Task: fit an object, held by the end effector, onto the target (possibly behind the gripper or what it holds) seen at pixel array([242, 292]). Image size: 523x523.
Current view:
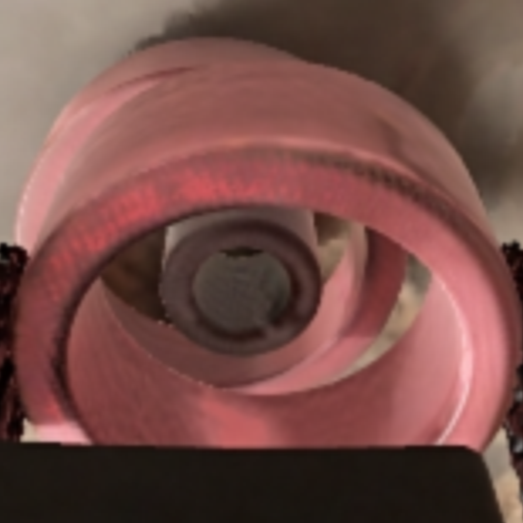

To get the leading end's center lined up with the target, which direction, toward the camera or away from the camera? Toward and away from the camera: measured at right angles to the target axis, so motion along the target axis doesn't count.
Away

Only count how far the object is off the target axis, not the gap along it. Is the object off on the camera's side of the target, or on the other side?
the camera's side

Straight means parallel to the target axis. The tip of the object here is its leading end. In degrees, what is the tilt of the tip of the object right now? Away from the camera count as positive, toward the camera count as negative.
-5°

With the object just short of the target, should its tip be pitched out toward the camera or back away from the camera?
Back away from the camera

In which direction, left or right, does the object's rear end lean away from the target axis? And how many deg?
1° left

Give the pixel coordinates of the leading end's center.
(266, 264)

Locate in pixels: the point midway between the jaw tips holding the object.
(265, 297)

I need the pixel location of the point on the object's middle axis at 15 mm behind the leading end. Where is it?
(266, 321)

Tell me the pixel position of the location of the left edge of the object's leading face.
(49, 267)

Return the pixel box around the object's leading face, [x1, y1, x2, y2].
[48, 56, 483, 424]

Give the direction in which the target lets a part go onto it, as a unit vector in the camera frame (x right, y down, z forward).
[-0.05, -0.40, 0.91]

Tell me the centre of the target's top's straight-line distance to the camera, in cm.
15.7 cm

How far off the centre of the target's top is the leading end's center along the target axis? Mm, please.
8.1 mm

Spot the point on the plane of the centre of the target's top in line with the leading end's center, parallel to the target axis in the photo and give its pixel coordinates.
(264, 241)

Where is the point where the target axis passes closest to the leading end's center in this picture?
(242, 317)

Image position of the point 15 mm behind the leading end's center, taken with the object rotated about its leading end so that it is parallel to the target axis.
(269, 314)
